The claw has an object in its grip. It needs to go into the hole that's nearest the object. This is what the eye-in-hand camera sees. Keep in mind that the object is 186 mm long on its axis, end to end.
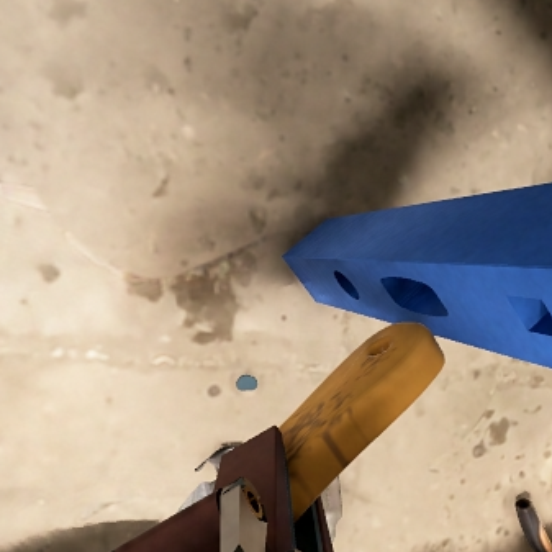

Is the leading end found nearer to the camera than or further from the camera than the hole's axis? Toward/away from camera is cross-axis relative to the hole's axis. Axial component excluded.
Further
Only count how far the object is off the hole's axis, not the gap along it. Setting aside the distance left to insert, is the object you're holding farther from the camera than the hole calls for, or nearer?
Farther
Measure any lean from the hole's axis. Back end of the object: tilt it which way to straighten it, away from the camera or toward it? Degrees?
Away from the camera, 15.8°
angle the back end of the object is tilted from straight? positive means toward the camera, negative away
+15.8°
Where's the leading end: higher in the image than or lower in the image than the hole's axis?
Lower
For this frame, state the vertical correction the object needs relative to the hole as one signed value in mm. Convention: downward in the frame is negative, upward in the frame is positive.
+12.8 mm
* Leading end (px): (418, 337)
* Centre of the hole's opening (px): (411, 296)
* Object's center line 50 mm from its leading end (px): (329, 427)
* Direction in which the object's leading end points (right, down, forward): [0.70, -0.58, 0.42]
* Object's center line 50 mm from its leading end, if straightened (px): (318, 426)
